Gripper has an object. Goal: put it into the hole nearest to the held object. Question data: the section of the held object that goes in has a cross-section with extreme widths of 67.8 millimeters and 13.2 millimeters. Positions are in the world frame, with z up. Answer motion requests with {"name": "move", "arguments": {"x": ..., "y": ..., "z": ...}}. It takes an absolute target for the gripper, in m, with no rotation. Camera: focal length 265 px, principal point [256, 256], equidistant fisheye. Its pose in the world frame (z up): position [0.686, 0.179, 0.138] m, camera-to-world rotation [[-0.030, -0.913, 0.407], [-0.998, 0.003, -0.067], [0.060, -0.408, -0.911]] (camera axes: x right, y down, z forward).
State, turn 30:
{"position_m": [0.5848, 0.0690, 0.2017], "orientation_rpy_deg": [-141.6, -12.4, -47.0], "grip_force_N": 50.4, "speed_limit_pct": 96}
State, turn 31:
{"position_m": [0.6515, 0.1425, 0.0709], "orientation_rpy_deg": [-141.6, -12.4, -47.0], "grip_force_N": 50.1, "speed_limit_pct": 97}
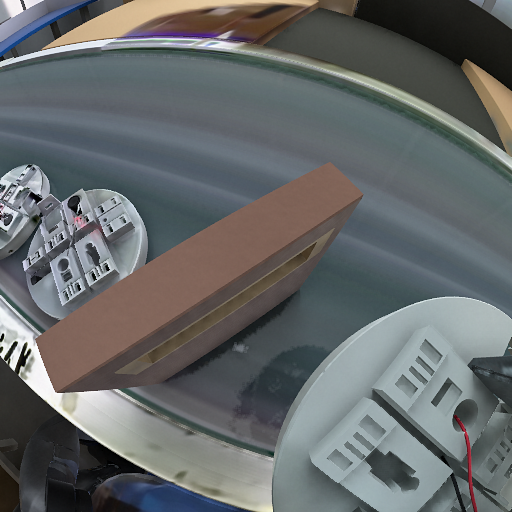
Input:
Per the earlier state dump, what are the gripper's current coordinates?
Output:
[0.6515, 0.1425, 0.0709]

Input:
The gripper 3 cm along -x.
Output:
{"name": "move", "arguments": {"x": 0.6215, "y": 0.1425, "z": 0.0709}}

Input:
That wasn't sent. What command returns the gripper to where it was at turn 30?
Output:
{"name": "move", "arguments": {"x": 0.5848, "y": 0.0690, "z": 0.2017}}

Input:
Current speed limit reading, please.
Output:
97%
